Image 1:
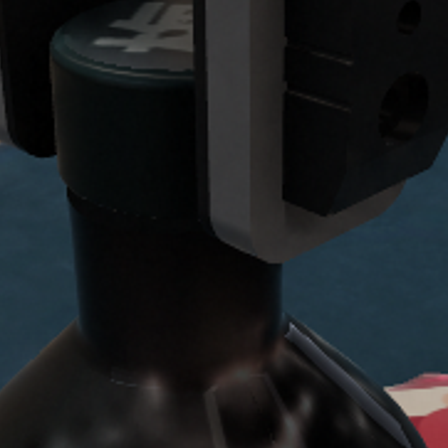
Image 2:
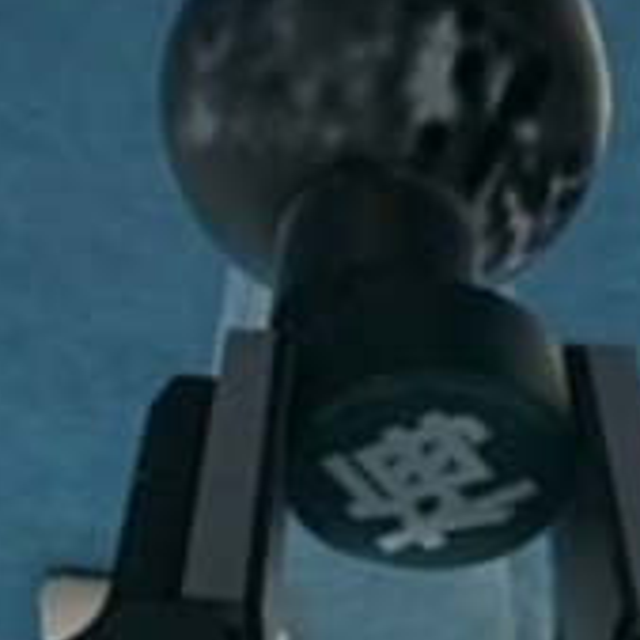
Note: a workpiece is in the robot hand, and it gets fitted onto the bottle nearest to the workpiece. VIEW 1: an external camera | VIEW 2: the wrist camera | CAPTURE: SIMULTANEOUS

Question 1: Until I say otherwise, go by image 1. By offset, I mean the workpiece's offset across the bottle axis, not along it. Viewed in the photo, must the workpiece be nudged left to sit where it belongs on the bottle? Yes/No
Yes
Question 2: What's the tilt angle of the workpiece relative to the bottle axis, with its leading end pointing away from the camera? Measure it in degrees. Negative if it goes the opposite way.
-1
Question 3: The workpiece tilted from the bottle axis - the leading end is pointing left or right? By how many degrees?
Left, 1°
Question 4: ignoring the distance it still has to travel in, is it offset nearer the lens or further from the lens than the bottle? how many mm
nearer the lens, 4.7 mm
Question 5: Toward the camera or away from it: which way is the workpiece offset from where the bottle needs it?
Toward
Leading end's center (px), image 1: (196, 159)
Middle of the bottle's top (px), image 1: (172, 183)
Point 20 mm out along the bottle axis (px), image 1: (163, 15)
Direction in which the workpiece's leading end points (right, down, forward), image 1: [0.09, 0.90, 0.42]
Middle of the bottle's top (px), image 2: (377, 344)
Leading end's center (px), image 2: (425, 385)
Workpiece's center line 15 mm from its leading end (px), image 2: (428, 486)
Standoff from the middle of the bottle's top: 5.0 mm
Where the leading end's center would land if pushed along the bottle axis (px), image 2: (424, 354)
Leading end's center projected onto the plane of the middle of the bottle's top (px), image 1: (197, 201)
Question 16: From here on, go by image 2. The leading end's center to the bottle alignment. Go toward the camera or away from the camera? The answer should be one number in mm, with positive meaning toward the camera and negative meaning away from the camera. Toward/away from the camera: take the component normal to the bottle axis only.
1.5
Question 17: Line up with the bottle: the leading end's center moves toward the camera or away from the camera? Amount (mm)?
Toward, 1.5 mm
